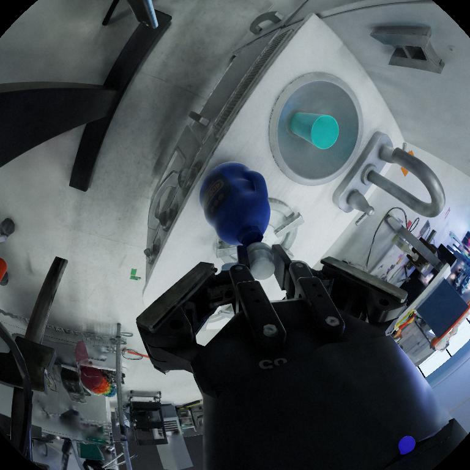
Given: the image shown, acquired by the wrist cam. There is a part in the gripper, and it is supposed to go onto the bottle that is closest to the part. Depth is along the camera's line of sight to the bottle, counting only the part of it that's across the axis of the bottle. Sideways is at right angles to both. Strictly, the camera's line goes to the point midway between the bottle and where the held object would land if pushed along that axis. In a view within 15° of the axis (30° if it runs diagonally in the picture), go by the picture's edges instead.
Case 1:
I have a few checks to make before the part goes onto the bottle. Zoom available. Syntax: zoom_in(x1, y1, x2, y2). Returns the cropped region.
zoom_in(220, 210, 320, 310)
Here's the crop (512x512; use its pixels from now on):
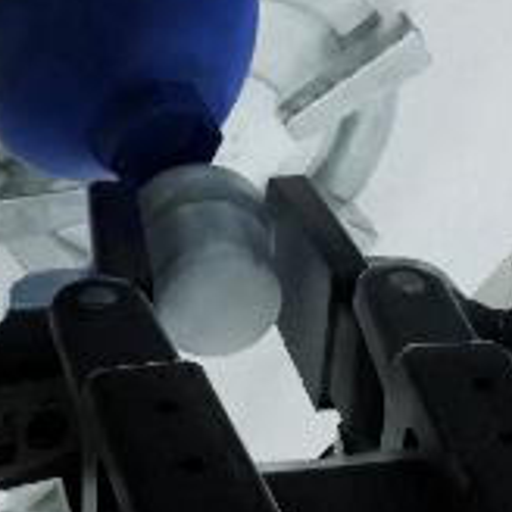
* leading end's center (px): x=194, y=229
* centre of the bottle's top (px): x=167, y=151
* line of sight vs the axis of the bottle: 44°
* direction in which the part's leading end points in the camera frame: [-0.06, -0.40, 0.91]
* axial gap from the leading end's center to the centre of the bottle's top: 0.71 cm
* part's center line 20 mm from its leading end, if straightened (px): x=241, y=315
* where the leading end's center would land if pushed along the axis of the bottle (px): x=179, y=201
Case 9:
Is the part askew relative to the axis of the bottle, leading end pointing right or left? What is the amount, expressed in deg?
right, 5°
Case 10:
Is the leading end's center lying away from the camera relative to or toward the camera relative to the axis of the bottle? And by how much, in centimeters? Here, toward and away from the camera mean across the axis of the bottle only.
away, 1.17 cm
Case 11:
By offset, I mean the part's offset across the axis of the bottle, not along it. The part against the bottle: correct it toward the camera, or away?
toward the camera
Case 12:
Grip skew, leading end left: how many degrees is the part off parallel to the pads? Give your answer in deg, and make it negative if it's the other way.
1
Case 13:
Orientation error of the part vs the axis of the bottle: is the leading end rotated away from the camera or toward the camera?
away
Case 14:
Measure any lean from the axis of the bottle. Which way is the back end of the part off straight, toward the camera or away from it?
Toward the camera, by 18°.
